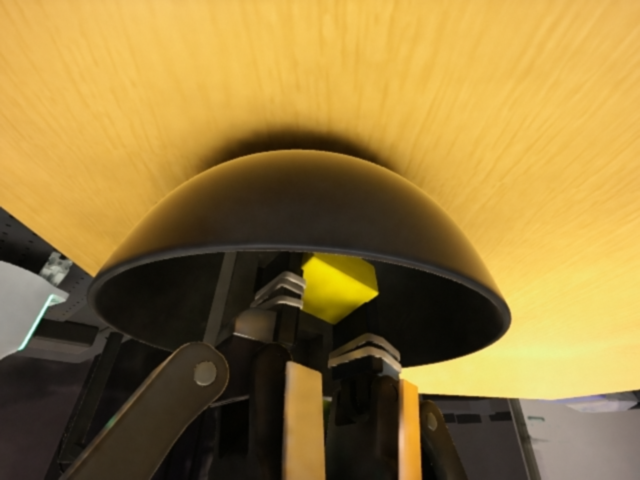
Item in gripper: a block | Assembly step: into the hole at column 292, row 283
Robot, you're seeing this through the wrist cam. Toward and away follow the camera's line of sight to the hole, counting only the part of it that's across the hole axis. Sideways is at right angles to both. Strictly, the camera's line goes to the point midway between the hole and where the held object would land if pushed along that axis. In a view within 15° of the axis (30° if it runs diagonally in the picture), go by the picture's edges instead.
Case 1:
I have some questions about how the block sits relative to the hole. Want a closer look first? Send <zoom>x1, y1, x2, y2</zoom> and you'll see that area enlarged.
<zoom>190, 200, 400, 410</zoom>
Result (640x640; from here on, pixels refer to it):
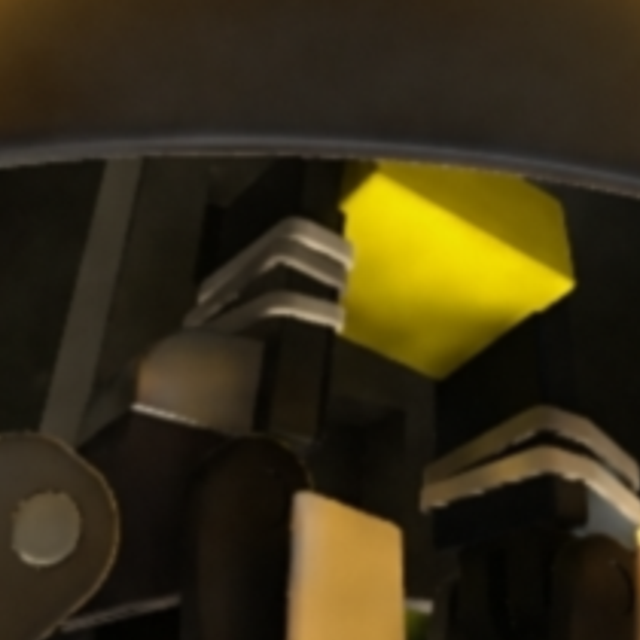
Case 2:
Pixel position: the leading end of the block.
[352, 296]
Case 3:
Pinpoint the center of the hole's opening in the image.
[312, 253]
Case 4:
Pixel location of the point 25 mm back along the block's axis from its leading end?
[467, 201]
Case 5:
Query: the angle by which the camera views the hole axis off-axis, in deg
34°
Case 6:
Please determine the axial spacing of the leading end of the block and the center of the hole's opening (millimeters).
14.7 mm
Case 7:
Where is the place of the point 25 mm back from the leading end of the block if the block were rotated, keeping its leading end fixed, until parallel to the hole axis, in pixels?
[451, 235]
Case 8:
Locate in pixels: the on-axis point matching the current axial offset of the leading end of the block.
[357, 220]
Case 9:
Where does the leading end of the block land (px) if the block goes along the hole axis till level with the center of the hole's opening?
[306, 325]
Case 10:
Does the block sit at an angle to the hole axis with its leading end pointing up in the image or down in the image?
Down
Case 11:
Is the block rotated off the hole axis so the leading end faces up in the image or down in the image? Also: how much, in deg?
Down, 5°
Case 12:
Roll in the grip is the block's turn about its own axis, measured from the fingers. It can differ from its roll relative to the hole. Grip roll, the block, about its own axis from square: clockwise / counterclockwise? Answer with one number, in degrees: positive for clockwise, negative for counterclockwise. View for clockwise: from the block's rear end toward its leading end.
+5
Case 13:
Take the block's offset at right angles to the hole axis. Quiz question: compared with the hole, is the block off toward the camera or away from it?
Toward it
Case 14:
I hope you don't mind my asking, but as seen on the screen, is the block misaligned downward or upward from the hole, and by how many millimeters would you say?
Downward, 8.7 mm
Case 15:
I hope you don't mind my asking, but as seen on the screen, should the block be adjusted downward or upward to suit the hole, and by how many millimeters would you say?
Upward, 8.7 mm
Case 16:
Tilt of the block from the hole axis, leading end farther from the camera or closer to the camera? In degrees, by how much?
Closer, 15°
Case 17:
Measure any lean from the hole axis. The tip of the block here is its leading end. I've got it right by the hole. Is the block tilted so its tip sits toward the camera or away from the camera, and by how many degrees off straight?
Tip toward the camera, 15°
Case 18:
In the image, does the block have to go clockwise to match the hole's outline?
No.
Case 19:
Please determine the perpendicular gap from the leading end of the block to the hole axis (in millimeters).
12.1 mm
